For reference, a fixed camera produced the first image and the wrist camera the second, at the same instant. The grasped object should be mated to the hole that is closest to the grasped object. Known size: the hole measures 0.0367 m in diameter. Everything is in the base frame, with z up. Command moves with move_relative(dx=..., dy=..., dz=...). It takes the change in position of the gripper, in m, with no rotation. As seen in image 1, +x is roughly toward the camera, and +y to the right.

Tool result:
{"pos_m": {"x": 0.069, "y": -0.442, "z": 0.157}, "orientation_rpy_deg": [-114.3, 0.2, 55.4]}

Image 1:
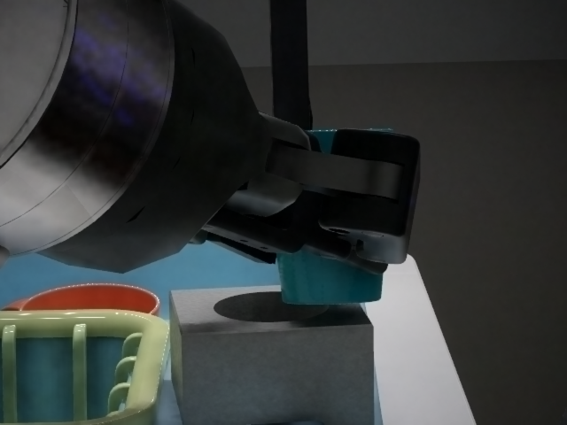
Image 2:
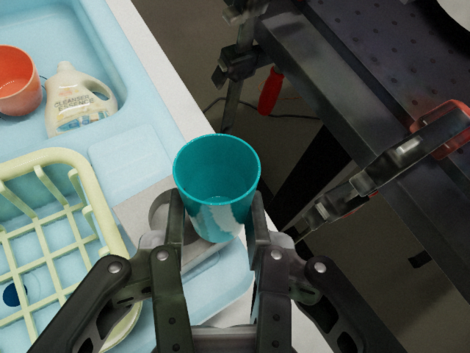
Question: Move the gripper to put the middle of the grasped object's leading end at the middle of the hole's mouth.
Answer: move_relative(dx=-0.016, dy=-0.017, dz=-0.005)
